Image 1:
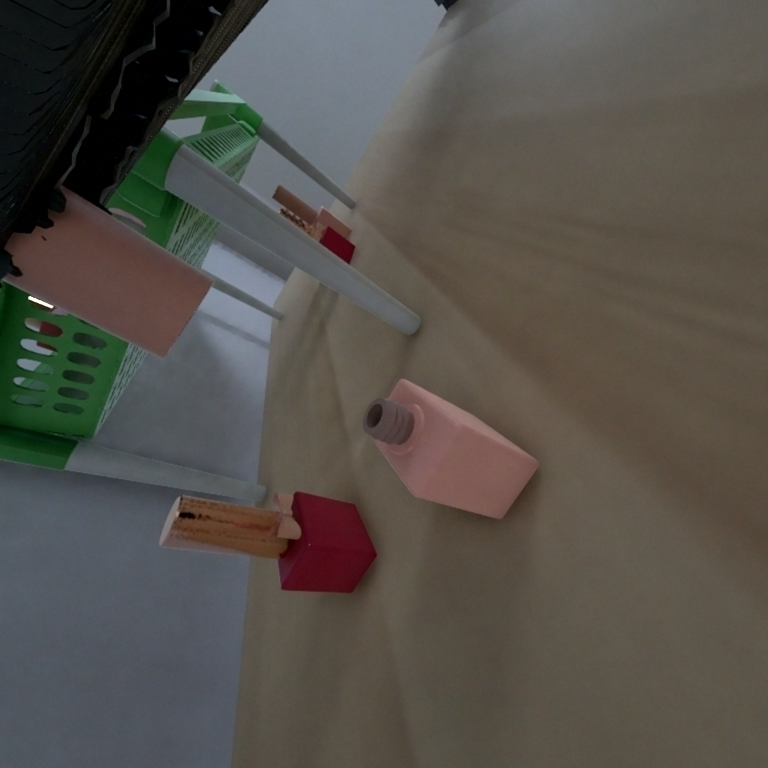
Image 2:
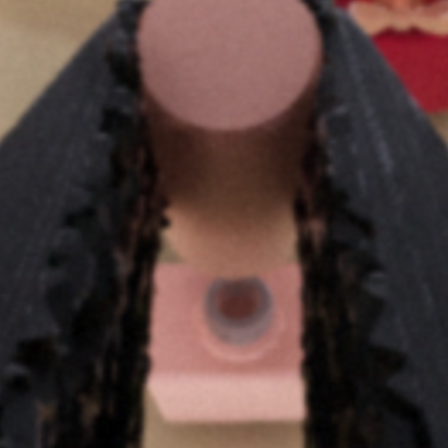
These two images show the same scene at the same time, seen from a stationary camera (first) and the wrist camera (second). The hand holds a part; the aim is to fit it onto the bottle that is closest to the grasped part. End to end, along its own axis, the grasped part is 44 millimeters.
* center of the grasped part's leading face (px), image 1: (189, 319)
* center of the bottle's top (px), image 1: (374, 415)
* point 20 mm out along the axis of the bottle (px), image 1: (305, 387)
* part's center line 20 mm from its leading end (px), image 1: (54, 243)
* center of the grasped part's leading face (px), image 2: (234, 208)
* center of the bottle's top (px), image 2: (237, 300)
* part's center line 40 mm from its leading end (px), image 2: (227, 68)
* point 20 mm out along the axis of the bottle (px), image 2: (233, 257)
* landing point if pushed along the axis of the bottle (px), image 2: (244, 318)
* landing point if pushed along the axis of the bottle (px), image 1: (379, 404)

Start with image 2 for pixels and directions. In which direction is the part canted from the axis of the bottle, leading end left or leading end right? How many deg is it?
0 degrees

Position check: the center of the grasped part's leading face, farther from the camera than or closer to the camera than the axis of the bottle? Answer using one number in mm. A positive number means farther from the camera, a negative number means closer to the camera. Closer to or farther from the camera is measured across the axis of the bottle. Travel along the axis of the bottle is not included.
-3.2

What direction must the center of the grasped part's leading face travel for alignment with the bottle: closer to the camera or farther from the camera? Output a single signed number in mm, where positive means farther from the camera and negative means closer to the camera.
3.2

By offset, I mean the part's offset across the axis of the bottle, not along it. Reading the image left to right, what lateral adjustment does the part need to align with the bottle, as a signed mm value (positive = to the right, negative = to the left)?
-0.7 mm

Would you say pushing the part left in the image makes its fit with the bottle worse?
No

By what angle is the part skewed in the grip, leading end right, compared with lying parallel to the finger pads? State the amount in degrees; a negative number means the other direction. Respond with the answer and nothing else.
1

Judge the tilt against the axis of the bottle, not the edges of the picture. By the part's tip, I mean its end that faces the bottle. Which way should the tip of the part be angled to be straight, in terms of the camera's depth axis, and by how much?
Toward the camera, 6°
